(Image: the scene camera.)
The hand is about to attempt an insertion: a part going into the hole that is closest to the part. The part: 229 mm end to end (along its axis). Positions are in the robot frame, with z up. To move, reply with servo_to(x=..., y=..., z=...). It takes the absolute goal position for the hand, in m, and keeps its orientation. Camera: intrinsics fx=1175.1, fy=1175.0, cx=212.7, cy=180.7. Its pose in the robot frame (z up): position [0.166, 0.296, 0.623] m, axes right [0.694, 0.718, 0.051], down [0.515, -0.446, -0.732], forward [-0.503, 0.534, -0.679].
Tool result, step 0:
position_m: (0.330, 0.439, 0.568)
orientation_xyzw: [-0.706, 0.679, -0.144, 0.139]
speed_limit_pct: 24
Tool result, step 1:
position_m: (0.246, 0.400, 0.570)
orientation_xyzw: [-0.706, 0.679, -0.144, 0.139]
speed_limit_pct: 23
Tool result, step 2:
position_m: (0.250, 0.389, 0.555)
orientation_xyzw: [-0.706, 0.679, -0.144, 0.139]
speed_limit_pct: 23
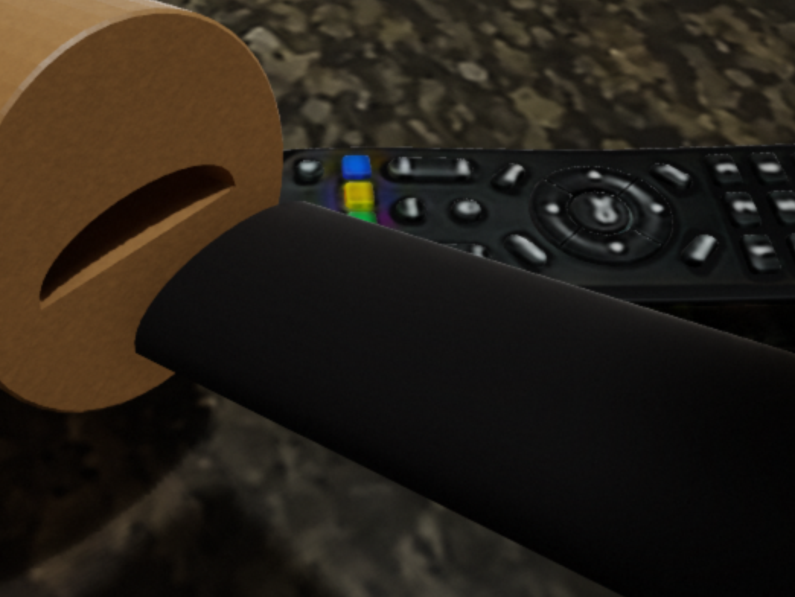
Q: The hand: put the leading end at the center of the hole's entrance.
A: servo_to(x=0.233, y=0.387, z=0.551)

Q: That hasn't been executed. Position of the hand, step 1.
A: (0.246, 0.400, 0.570)
